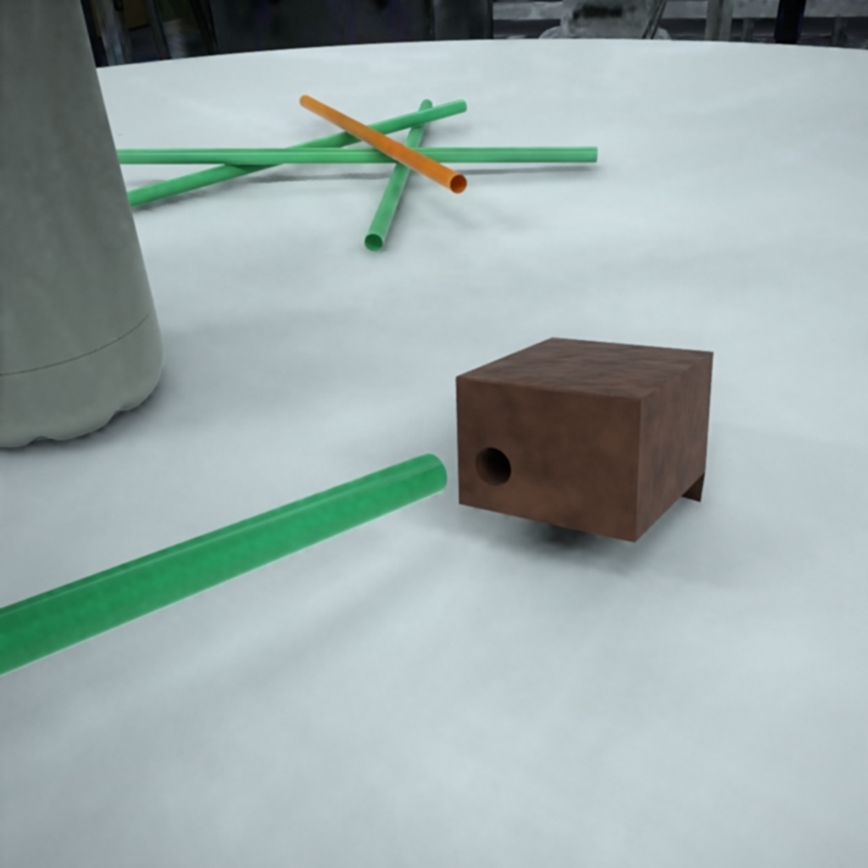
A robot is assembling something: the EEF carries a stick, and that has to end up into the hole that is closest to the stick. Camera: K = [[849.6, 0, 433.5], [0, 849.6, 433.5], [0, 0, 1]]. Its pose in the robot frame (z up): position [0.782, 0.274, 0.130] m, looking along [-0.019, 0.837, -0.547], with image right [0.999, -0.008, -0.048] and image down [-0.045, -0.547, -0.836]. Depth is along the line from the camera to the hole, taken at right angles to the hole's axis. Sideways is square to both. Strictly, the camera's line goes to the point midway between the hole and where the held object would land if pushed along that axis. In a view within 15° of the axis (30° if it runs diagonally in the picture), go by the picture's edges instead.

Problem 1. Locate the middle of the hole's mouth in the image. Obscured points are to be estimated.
(493, 466)
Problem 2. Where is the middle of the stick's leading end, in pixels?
(431, 473)
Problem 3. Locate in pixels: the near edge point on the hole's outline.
(507, 458)
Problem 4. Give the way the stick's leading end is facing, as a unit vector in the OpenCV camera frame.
[0.68, -0.23, 0.70]
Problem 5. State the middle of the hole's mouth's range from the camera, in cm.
18.0 cm
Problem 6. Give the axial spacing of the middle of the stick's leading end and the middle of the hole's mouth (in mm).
24.1
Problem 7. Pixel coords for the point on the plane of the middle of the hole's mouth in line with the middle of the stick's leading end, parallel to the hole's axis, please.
(495, 437)
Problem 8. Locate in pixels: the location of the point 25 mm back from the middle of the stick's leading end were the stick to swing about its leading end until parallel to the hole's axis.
(346, 520)
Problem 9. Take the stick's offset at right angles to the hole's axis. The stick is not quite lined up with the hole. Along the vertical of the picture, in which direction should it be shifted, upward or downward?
Downward
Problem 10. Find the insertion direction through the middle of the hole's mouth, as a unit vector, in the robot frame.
[0.55, 0.80, -0.23]
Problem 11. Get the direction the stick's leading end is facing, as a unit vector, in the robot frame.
[0.67, 0.71, -0.22]
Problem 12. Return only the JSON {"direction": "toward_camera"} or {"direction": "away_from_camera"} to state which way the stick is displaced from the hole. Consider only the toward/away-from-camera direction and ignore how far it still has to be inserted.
{"direction": "toward_camera"}
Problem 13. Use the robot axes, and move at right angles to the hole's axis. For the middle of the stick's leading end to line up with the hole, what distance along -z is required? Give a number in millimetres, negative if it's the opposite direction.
+6.4
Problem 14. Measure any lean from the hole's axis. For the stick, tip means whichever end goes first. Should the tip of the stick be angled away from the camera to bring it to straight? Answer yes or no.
yes
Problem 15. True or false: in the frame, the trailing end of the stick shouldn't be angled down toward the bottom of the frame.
False
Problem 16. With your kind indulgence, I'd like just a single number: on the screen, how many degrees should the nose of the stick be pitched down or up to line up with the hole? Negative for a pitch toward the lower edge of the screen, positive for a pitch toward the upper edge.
+6°
